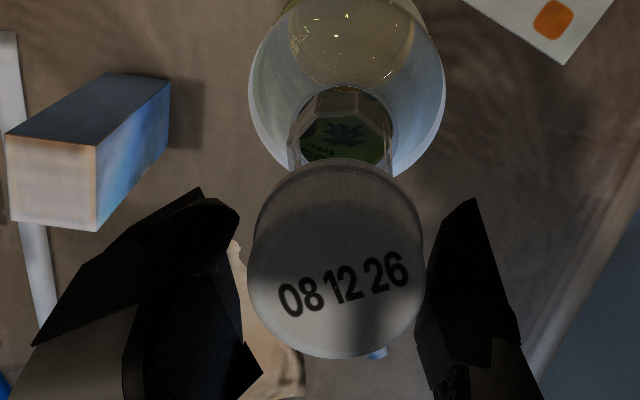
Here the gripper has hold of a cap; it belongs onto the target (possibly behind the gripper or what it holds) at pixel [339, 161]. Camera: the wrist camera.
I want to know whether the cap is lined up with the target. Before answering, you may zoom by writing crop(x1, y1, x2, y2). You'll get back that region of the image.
crop(180, 0, 510, 330)
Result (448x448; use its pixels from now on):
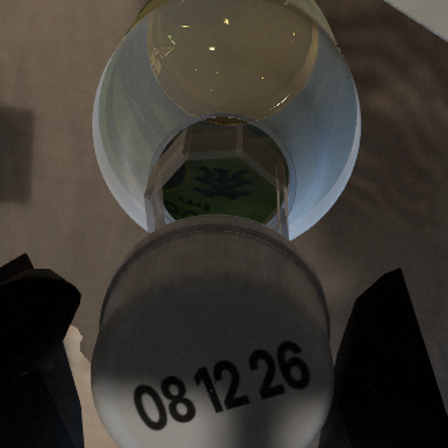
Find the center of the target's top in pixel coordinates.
(216, 219)
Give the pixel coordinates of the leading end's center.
(215, 317)
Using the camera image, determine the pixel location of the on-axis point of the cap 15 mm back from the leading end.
(212, 366)
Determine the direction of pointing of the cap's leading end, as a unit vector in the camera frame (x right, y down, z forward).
[0.05, -0.37, 0.93]
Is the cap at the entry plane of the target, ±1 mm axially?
no
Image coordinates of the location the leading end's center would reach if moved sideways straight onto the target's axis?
(211, 298)
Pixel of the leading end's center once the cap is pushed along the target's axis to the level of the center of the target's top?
(220, 236)
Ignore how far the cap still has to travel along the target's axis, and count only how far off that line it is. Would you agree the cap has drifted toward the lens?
No
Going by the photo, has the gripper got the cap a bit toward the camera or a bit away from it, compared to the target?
A bit away from the camera, 3.1 mm.
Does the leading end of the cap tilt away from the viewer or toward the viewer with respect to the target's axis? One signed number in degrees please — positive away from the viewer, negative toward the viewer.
3
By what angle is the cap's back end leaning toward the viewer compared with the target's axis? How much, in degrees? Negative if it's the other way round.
3
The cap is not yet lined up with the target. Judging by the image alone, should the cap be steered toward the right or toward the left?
Toward the left
